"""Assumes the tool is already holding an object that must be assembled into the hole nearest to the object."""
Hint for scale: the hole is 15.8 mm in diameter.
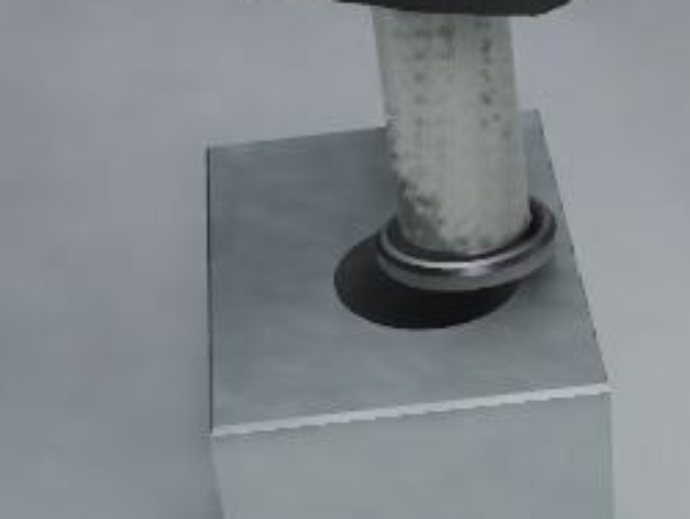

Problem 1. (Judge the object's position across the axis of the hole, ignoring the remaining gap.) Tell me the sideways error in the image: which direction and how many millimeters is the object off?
Right, 3.4 mm
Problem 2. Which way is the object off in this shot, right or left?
It's off to the right.
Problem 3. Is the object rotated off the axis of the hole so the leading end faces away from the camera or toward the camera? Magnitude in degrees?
6° toward
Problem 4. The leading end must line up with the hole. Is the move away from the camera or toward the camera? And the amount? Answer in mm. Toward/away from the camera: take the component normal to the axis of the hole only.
0.5 mm toward
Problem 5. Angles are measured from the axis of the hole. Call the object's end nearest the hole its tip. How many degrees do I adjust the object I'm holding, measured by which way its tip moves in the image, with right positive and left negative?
-2°
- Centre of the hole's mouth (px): [428, 273]
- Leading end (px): [467, 249]
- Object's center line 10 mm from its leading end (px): [455, 140]
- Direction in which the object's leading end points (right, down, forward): [0.14, 0.86, 0.50]
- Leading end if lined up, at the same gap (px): [426, 255]
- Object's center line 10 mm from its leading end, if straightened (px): [459, 146]
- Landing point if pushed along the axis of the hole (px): [468, 266]
